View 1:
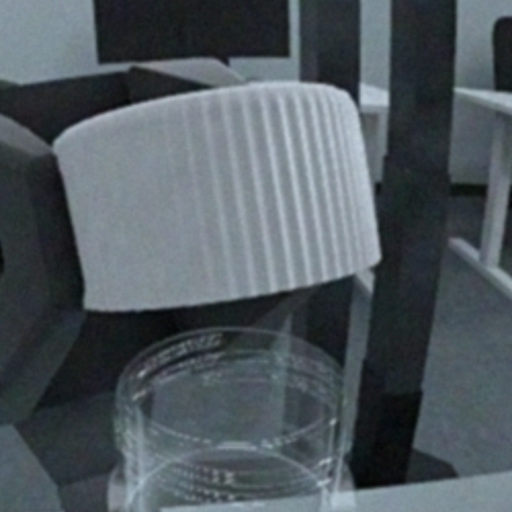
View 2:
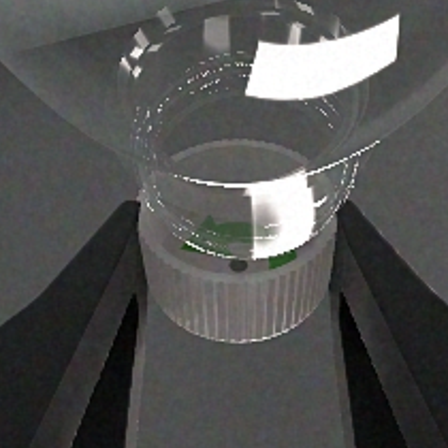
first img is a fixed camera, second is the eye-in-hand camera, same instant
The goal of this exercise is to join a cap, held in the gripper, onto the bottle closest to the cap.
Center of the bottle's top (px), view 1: (234, 379)
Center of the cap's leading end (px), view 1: (228, 274)
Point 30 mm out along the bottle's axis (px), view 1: (232, 117)
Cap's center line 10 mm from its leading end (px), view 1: (212, 179)
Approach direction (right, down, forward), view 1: [0.06, 0.85, 0.52]
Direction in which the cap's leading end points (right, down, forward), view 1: [0.18, 0.95, 0.26]
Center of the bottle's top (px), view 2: (246, 168)
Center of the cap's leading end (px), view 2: (237, 204)
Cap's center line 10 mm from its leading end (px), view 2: (237, 245)
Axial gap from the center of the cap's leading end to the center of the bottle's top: 14 mm
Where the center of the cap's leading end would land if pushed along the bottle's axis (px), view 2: (234, 158)
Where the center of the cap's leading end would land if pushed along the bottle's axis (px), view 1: (228, 388)
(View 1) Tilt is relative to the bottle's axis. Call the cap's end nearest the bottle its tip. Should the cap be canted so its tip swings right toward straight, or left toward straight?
Left
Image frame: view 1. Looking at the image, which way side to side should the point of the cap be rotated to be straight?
Left
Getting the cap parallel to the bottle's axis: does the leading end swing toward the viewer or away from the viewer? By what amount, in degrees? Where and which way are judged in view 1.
Away, 15°
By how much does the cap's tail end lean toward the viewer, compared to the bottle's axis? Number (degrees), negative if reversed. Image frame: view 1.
-15
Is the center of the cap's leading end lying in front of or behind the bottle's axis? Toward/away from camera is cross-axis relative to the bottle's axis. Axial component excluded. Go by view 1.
In front
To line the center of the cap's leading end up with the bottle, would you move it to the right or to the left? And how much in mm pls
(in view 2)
Right, 2 mm
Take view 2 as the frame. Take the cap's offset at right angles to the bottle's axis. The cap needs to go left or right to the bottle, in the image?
Right
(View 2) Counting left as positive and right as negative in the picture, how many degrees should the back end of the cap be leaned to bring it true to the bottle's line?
-2°
